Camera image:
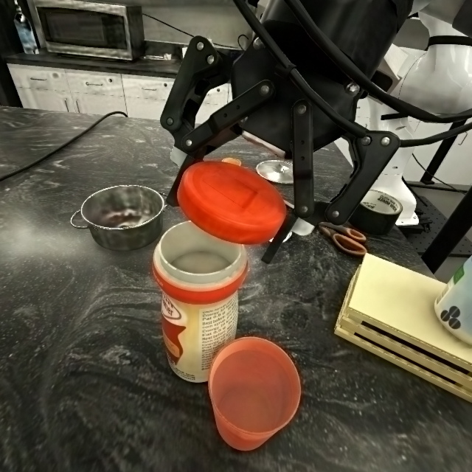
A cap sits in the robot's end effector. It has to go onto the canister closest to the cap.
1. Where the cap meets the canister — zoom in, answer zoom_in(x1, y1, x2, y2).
zoom_in(110, 160, 350, 400)
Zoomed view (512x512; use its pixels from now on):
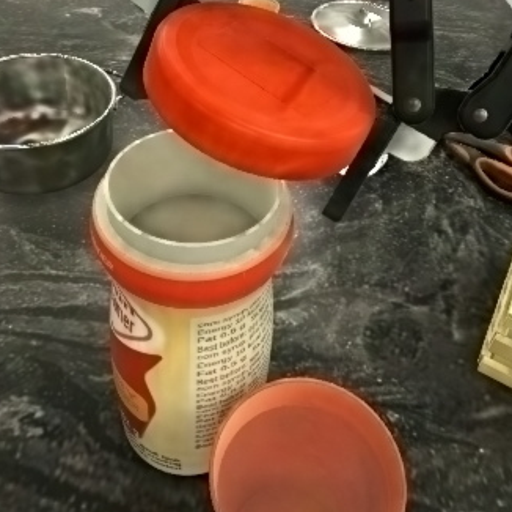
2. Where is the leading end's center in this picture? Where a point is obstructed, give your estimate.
(257, 98)
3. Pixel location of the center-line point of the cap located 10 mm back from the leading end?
(267, 73)
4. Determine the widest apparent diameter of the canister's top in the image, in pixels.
178 px
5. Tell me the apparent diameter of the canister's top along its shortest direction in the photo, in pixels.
118 px
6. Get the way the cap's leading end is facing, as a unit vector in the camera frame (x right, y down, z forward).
[-0.34, 0.71, 0.62]
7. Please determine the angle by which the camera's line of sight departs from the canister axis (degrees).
48.5°
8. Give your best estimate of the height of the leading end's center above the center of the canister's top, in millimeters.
38 mm
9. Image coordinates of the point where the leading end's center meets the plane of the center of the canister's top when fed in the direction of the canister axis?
(248, 185)
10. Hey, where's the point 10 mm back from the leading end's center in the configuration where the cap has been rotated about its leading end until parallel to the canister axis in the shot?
(259, 71)
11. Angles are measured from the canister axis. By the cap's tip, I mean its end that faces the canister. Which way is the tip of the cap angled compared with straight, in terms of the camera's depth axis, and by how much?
Away from the camera, 1.7°
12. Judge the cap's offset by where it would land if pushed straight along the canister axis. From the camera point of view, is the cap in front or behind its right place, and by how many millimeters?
In front, 1 mm
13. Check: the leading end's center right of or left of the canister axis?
right
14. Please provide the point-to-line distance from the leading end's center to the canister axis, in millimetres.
20 mm
